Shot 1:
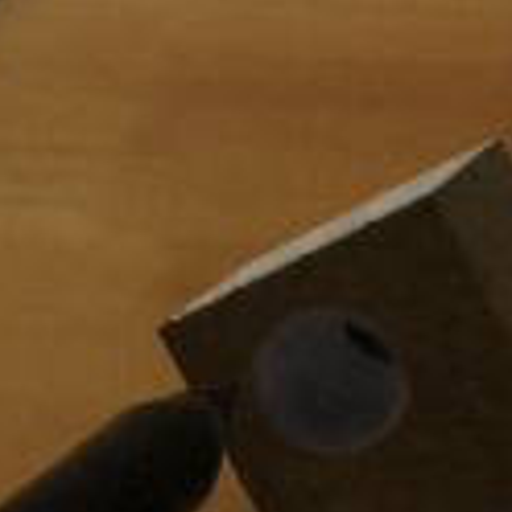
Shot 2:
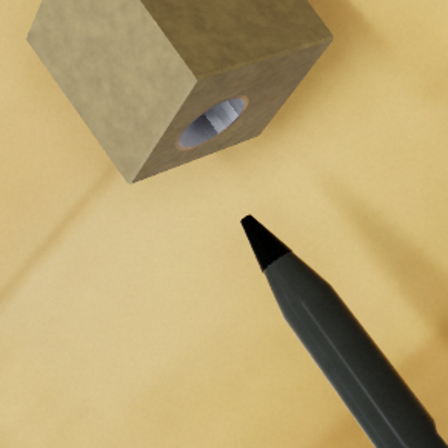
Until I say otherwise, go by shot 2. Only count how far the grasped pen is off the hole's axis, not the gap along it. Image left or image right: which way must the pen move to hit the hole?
Image right
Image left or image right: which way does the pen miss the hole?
Image left
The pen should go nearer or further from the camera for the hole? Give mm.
Further, 2.7 mm.
